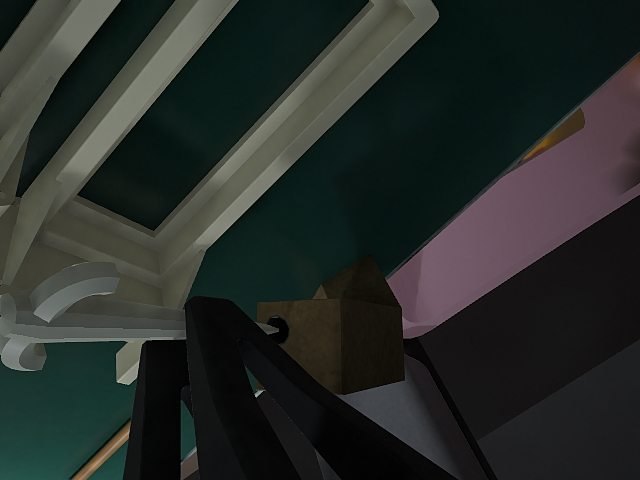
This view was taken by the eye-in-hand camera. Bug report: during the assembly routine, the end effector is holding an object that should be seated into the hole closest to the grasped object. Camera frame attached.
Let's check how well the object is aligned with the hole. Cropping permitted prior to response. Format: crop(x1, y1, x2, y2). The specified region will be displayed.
crop(220, 300, 320, 400)
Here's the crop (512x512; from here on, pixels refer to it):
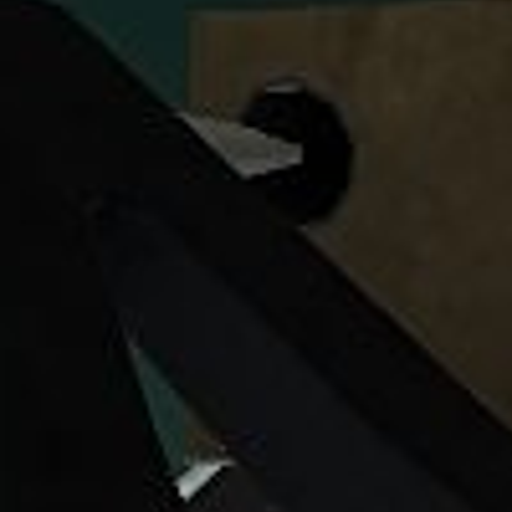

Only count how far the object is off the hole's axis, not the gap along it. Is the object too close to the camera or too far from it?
Too close

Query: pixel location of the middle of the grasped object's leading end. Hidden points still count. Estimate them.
(296, 154)

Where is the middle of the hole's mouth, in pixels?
(292, 153)

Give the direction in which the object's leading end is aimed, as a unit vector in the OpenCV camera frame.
[0.50, 0.19, 0.84]

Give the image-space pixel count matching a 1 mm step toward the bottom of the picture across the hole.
15.8

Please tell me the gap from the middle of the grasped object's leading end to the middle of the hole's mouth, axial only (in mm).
1.9

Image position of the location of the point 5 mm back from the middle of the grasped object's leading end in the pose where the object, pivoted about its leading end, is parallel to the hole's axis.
(251, 153)

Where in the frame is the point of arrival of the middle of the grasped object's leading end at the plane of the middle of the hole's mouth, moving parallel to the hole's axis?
(313, 155)
